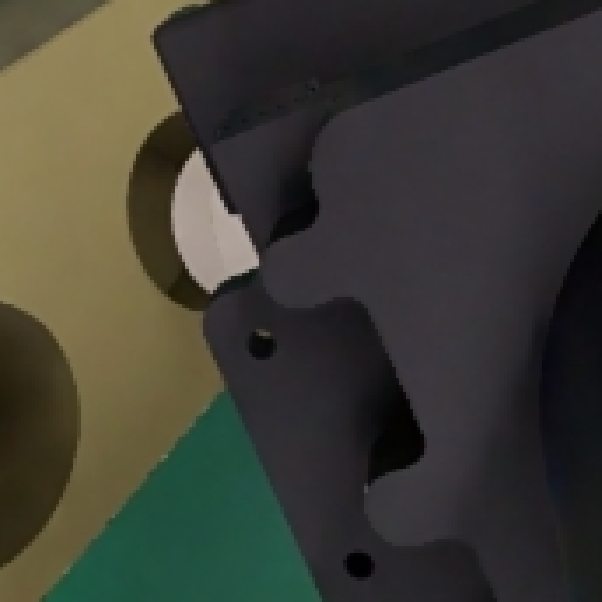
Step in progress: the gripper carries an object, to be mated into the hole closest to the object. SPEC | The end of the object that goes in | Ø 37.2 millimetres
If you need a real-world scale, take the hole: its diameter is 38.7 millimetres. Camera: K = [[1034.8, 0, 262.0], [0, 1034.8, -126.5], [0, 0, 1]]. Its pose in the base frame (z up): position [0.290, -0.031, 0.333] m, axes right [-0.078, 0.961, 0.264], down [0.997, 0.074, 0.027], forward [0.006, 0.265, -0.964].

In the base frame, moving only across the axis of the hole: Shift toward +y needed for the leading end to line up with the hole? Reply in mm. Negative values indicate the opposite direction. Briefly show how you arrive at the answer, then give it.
Move toward the bottom of the picture ≈ -2.7 mm, along [0.93, 0.13, 0.35]
Move further from the camera ≈ -2.1 mm, along [0.03, 0.91, -0.42]
y: -2.7 × 0.13 + -2.1 × 0.91 = -2.3 mm
So: -2.3
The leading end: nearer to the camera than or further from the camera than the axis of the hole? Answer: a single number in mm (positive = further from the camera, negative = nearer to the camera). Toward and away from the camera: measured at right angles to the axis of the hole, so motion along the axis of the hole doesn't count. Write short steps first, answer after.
Leading end at (233, 217), hole at (211, 205)
Gap along the axis ≈ 3.6 mm
Pushed straight in, it lands at (222, 218)
Its miss has a component of 8.5 px further from the camera
Scale that way ≈ 4.1 px/mm
Offset = 8.5 / 4.1 = 2.1 mm
So: 2.1
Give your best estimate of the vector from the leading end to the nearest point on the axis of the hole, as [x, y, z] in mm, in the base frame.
[-2.6, -2.2, -0.1]
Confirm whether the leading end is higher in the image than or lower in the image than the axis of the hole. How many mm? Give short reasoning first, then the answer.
Leading end at (233, 217), hole at (211, 205)
Gap along the axis ≈ 3.6 mm
Pushed straight in, it lands at (222, 218)
Its miss has a component of 14.6 px toward the bottom of the picture
Scale that way ≈ 5.39 px/mm
Offset = 14.6 / 5.39 = 2.7 mm
So: 2.7 mm lower
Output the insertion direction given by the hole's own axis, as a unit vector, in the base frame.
[0.38, -0.40, -0.84]
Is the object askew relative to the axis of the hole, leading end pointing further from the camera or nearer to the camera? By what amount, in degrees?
1° nearer
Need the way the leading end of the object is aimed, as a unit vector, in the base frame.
[0.38, -0.42, -0.82]
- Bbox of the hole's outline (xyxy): [127, 105, 287, 313]
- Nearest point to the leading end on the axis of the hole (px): (223, 203)
